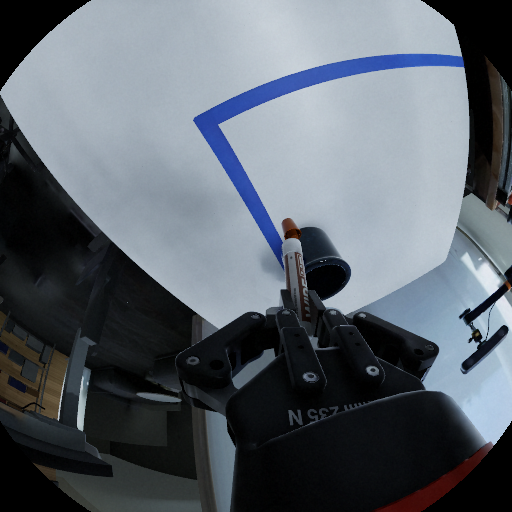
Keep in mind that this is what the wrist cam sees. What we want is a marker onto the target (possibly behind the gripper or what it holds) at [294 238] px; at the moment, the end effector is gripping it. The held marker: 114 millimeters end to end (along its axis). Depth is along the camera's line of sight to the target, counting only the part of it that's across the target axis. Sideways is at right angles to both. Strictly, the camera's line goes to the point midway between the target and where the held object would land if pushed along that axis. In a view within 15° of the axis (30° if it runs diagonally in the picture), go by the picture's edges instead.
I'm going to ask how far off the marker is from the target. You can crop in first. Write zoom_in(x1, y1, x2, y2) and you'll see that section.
zoom_in(230, 190, 330, 290)
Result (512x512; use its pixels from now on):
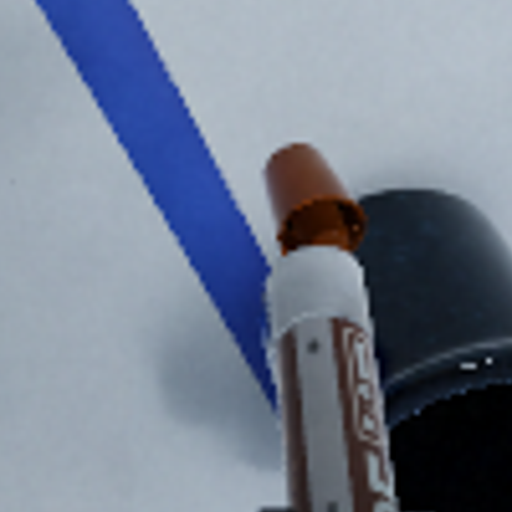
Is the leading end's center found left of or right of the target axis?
Left
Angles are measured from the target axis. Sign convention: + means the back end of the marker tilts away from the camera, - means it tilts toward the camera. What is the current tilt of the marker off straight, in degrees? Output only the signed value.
+4
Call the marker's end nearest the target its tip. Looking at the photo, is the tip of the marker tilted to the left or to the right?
To the right.
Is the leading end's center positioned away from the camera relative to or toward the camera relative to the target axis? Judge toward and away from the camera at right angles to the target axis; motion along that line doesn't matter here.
Toward
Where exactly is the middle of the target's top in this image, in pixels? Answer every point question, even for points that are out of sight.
[329, 249]
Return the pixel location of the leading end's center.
[314, 278]
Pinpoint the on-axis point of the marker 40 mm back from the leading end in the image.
[336, 458]
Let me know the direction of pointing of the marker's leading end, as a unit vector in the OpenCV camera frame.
[0.02, -0.77, 0.64]
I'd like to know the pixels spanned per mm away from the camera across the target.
3.8
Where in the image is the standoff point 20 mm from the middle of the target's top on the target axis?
[358, 315]
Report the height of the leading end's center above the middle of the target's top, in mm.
13.2 mm
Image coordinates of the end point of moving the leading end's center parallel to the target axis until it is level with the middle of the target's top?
[297, 236]
